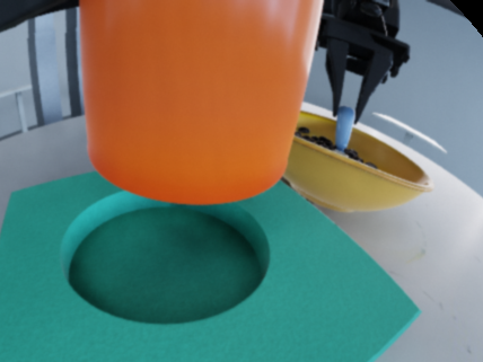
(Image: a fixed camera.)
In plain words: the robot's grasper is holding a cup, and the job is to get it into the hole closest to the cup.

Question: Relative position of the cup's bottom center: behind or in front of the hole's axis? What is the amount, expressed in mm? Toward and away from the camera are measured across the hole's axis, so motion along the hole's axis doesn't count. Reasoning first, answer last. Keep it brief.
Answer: Bottom at (188, 135), hole at (165, 233)
Gap along the axis ≈ 26.9 mm
Pushed straight in, it lands at (185, 200)
Its miss has a component of 33.7 px away from the viewer
Scale that way ≈ 1.5 px/mm
Offset = 33.7 / 1.5 = 22.5 mm
Final answer: 22.5 mm behind
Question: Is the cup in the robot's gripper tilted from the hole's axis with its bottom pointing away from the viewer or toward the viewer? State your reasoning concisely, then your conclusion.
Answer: If it were straight, the cup would be seen about 74° from end-on
It's seen about 59° from end-on
Its tail end leans 74 - 59 = 15° toward the viewer, so its bottom points away from the viewer
Final answer: away
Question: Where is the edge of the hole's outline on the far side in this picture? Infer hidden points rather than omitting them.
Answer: (169, 185)
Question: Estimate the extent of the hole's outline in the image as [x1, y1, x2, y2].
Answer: [60, 185, 269, 323]
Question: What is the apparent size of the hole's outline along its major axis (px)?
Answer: 209
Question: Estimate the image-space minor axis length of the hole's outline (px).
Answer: 138
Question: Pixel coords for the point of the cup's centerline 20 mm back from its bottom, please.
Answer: (193, 84)
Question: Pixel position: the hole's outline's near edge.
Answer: (158, 324)
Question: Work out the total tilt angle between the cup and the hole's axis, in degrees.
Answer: 15
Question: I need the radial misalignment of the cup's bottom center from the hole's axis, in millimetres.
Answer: 23.5
